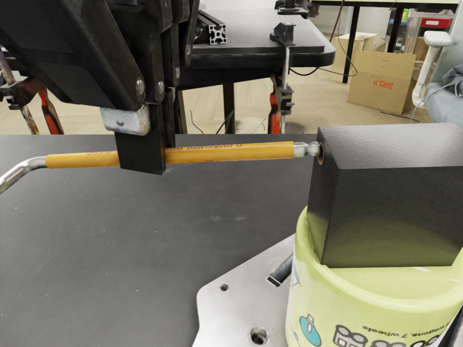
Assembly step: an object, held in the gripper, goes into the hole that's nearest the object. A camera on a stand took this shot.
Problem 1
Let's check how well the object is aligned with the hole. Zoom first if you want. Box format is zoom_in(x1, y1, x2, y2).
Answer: zoom_in(240, 120, 340, 220)
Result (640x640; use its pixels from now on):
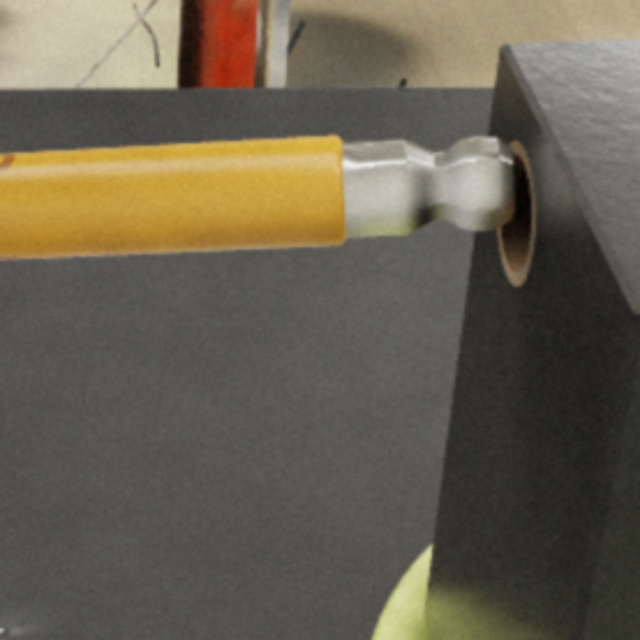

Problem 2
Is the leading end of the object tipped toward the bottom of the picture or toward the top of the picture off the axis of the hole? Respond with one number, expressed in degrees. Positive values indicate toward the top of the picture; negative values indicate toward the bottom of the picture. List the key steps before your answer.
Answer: Leading end at (513, 181)
30 mm back along its center line: (83, 203)
If it were straight, that would be at (78, 195)
The difference has a component of 8.4 px toward the bottom of the picture
At about 14.12 px/mm, that's 8.4 / 14.12 = 0.6 mm
Its tail end leans asin(0.6 / 30) = 1° that way, so its leading end points toward the top of the picture
Answer: 1

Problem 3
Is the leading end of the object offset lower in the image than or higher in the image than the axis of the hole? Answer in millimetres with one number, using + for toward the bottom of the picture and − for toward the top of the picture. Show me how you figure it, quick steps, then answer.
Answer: Leading end at (513, 181), hole at (515, 213)
Gap along the axis ≈ 0.9 mm
Pushed straight in, it lands at (526, 181)
Its miss has a component of 31.8 px toward the top of the picture
Scale that way ≈ 14.34 px/mm
Offset = 31.8 / 14.34 = 2.2 mm
Answer: -2.2

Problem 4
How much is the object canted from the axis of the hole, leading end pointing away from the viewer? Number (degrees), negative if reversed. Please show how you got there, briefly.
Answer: If it were straight, the object would be seen about 75° from end-on
It's seen about 86° from end-on
Its tail end leans 86 - 75 = 11° away from the viewer, so its leading end points toward the viewer
Answer: -11

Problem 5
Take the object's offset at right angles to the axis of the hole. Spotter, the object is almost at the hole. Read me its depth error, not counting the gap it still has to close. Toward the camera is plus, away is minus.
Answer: +3.1 mm

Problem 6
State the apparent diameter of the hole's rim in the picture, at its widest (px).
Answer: 120 px

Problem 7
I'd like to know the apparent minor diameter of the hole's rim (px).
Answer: 32 px

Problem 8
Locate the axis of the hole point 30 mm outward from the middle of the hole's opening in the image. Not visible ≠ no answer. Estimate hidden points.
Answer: (90, 226)

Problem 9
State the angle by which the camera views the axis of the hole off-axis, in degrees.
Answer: 75°
